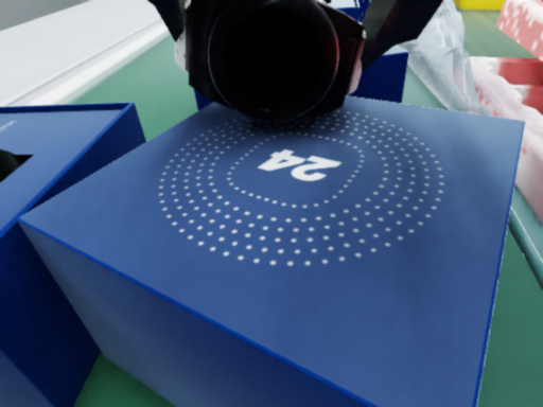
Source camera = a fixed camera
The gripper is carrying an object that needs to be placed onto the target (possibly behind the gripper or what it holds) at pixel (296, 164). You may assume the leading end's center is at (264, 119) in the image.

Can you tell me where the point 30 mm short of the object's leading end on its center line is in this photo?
(277, 33)
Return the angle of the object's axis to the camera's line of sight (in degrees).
67 deg
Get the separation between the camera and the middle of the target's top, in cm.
12.5 cm
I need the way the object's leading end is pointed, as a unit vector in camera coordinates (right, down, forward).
[-0.15, 0.80, 0.58]
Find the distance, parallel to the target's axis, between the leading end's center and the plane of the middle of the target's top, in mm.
7.1 mm
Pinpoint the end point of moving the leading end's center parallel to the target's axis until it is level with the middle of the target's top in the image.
(265, 136)
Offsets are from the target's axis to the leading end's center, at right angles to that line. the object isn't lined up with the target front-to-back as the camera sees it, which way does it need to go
forward, toward the camera
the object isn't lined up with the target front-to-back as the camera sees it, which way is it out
back, away from the camera
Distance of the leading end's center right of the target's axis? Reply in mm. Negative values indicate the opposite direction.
-10.3
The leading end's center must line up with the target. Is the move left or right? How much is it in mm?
right, 10.3 mm
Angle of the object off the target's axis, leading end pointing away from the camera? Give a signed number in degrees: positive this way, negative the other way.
-1
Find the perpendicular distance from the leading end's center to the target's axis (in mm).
24.1 mm
